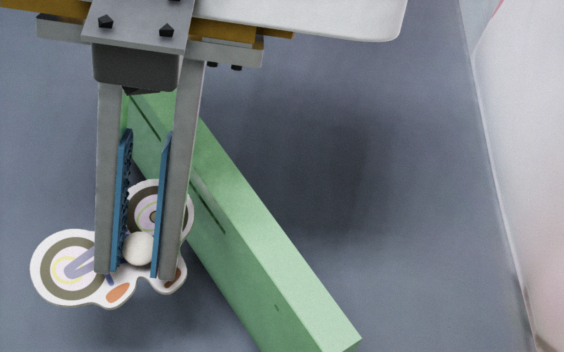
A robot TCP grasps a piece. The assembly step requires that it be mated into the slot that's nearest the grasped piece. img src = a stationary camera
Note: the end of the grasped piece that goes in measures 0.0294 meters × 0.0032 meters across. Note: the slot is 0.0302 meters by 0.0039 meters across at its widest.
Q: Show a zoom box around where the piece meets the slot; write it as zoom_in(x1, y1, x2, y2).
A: zoom_in(0, 72, 280, 352)
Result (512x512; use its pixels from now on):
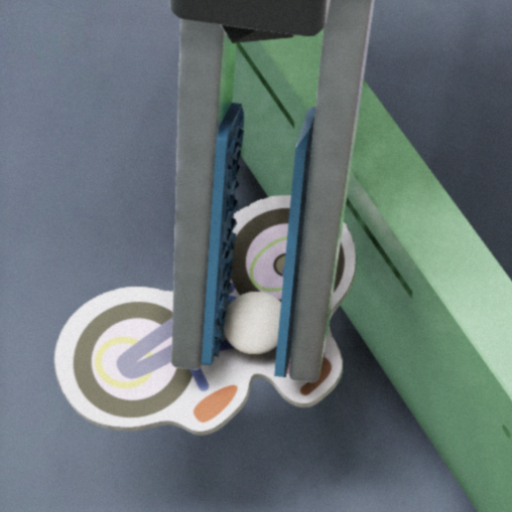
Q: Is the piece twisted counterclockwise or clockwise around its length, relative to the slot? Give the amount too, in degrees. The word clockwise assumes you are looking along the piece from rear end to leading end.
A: 8° clockwise
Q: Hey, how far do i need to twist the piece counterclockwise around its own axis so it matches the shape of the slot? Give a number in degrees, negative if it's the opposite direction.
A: 8
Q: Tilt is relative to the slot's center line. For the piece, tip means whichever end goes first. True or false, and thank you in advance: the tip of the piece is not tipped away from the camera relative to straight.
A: True
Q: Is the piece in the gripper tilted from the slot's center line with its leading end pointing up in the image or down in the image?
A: up
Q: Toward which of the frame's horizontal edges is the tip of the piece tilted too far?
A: Toward the top edge
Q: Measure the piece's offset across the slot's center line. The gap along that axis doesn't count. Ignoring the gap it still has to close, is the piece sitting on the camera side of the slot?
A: No
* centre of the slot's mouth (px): (377, 245)
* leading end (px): (346, 226)
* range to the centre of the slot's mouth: 31.2 cm
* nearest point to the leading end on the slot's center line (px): (362, 253)
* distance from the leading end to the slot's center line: 7.3 mm
